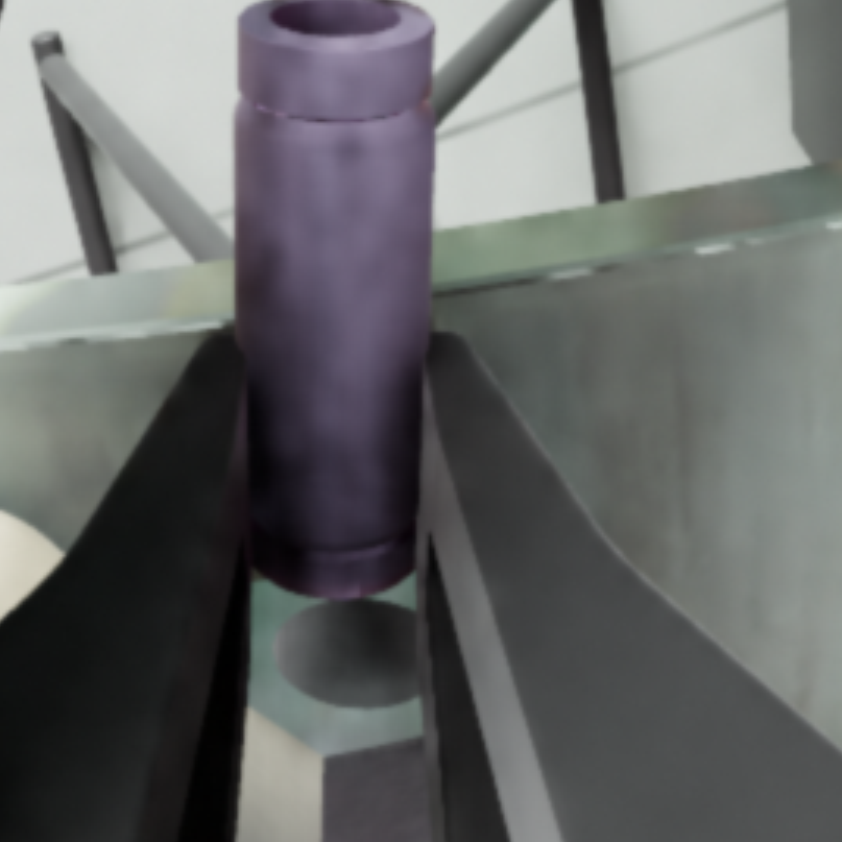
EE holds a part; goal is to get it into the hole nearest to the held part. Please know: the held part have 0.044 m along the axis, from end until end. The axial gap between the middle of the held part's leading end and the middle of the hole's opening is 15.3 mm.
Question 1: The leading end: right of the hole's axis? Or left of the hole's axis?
Left

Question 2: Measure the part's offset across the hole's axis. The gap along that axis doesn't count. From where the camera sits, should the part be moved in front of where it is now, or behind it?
behind

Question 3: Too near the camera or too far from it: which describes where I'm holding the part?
Too near the camera.

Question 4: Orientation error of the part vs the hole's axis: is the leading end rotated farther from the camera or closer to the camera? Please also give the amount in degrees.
Closer, 0.6 degrees
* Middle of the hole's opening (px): (360, 649)
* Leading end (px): (333, 551)
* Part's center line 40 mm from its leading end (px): (335, 73)
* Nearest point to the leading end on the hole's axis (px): (365, 513)
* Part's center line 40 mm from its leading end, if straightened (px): (339, 75)
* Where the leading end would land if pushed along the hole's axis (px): (330, 688)
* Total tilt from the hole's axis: 0.7 degrees
